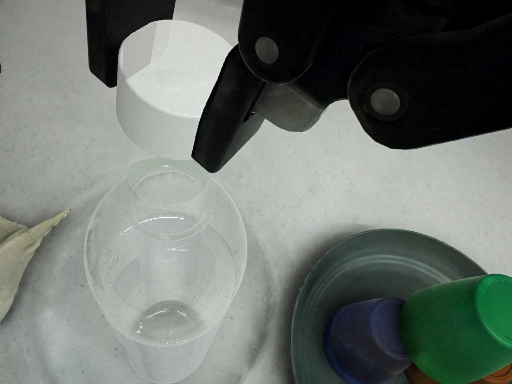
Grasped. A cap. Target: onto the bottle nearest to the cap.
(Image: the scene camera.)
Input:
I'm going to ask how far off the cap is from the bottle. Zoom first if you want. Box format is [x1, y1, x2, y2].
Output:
[0, 0, 300, 300]
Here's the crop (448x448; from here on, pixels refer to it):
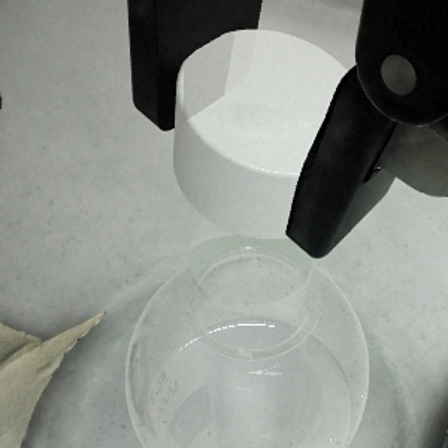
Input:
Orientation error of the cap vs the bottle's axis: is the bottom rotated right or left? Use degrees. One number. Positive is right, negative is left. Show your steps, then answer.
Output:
Bottom at (261, 167)
10 mm back along its center line: (270, 130)
If it were straight, that would be at (262, 127)
The difference has a component of 8.1 px right
At about 6.24 px/mm, that's 8.1 / 6.24 = 1.3 mm
Its upper end leans asin(1.3 / 10) = 7° that way, so its bottom points left
So: -7
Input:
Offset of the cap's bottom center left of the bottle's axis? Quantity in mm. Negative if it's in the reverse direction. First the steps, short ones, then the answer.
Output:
Bottom at (261, 167), bottle at (252, 292)
Gap along the axis ≈ 42.1 mm
Pushed straight on, it lands at (258, 285)
Its miss has a component of 5.1 px right
Scale that way ≈ 4.35 px/mm
Offset = 5.1 / 4.35 = 1.2 mm
So: -1.2
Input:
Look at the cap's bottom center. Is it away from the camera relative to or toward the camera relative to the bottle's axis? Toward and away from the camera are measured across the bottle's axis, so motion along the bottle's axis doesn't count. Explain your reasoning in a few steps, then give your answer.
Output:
Bottom at (261, 167), bottle at (252, 292)
Gap along the axis ≈ 42.1 mm
Pushed straight on, it lands at (258, 285)
Its miss has a component of 6.2 px away from the camera
Scale that way ≈ 3.71 px/mm
Offset = 6.2 / 3.71 = 1.7 mm
So: Away
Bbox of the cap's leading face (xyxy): [173, 103, 341, 239]
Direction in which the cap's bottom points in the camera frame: [-0.31, 0.45, 0.84]
